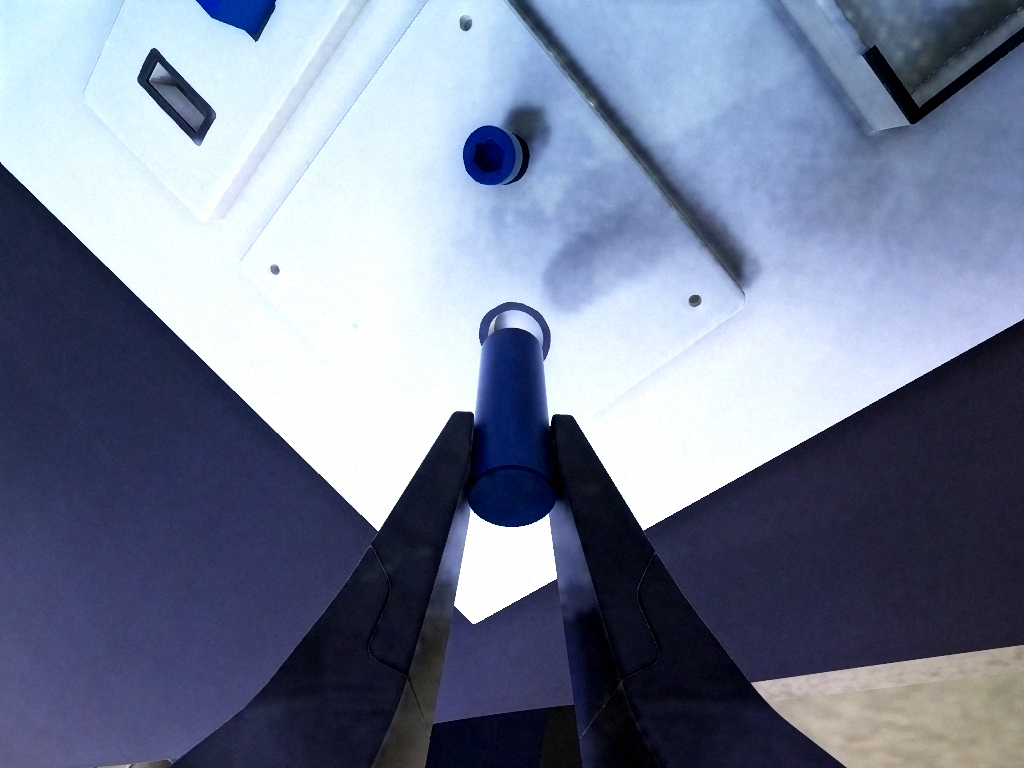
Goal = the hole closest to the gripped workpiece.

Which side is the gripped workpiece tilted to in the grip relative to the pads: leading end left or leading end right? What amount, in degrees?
0 degrees
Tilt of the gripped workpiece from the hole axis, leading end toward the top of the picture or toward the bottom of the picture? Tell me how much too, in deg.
Up, 12 degrees
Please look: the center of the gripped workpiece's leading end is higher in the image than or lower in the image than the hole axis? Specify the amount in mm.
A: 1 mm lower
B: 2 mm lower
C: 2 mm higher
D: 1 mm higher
C
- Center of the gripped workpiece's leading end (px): (511, 353)
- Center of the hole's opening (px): (515, 338)
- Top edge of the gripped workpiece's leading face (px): (511, 326)
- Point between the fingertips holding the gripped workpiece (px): (504, 428)
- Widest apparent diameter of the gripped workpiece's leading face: 62 px
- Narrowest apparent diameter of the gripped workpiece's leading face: 53 px
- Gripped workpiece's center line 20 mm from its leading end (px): (511, 400)
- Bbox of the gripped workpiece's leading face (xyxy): [480, 326, 542, 379]
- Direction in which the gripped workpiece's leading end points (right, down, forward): [0.01, -0.57, 0.82]
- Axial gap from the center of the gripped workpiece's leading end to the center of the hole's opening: 21 mm
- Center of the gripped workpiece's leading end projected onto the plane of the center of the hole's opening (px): (527, 331)
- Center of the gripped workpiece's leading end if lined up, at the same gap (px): (497, 361)
